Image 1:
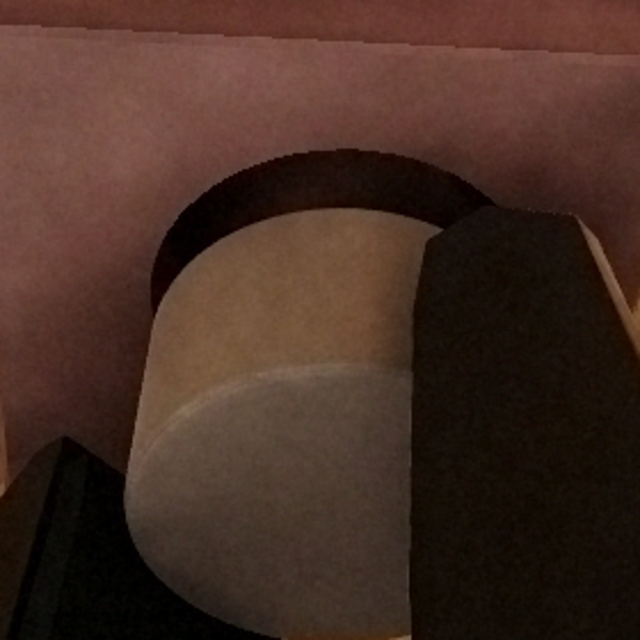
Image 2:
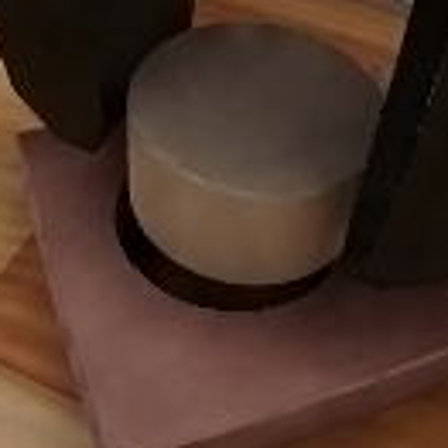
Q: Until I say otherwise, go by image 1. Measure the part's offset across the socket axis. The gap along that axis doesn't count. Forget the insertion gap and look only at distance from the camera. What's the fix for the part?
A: Move it toward the camera.

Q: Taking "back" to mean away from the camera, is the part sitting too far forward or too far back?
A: too far back

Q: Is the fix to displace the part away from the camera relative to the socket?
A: No
